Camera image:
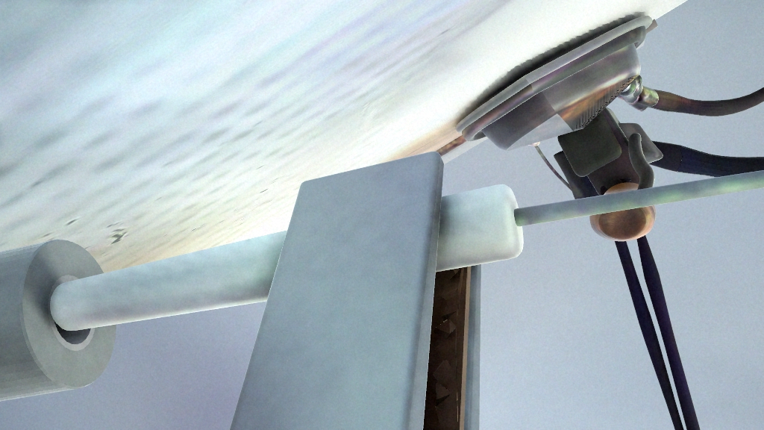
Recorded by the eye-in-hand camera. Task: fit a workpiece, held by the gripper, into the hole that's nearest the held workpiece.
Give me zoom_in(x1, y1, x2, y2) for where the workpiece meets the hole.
zoom_in(0, 200, 230, 430)
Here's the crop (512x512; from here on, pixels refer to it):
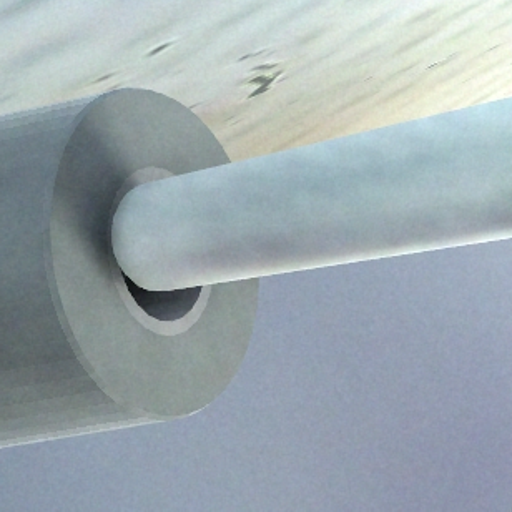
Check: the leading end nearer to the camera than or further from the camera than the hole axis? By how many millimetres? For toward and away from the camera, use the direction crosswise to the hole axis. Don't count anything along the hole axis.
nearer, 4.8 mm
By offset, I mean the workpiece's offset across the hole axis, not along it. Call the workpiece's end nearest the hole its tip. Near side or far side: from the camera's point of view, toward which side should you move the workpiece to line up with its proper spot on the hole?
Far side
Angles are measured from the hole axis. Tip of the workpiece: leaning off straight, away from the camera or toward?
Away
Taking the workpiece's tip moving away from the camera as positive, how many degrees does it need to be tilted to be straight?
-3°
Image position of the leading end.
x=141, y=239
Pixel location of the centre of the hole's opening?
x=162, y=250
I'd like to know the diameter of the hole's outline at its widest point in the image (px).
142 px
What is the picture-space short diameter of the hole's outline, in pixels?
87 px
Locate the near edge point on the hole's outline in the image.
x=117, y=259
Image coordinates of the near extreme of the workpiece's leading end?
x=104, y=246
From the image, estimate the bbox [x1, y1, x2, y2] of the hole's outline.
[116, 180, 205, 321]
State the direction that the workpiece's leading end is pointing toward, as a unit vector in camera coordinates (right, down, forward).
[-0.93, 0.19, 0.33]
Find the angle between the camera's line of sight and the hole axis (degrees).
54 degrees
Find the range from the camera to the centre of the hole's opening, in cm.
20.2 cm
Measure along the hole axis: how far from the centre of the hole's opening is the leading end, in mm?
1.4 mm
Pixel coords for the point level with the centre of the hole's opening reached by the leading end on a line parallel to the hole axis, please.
x=128, y=242
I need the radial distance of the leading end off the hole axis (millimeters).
5.0 mm
